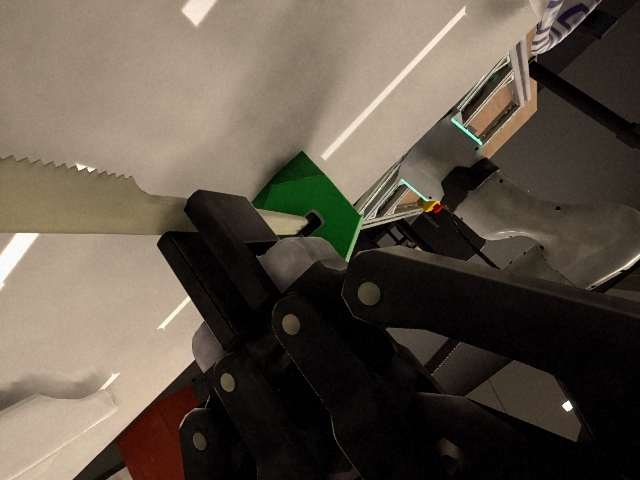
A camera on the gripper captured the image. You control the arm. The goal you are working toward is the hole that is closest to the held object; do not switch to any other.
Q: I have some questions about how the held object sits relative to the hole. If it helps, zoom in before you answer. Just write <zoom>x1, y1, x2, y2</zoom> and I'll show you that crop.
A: <zoom>240, 180, 340, 280</zoom>
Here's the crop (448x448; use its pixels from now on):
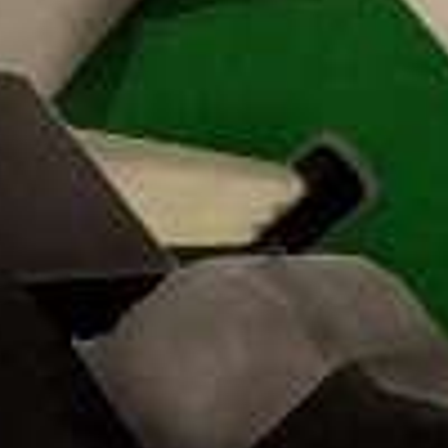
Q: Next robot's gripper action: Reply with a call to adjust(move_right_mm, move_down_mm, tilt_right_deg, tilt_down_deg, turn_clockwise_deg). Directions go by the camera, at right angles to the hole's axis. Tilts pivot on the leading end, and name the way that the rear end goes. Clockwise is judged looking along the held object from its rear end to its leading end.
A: adjust(1.5, 0.6, 15, 1, 0)
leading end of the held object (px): (274, 205)
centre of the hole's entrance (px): (295, 210)
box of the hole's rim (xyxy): [227, 143, 364, 276]
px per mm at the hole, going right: 8.6
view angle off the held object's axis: 29 degrees
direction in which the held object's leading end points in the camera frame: [0.42, -0.01, 0.91]
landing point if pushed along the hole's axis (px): (282, 206)
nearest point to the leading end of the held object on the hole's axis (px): (287, 210)
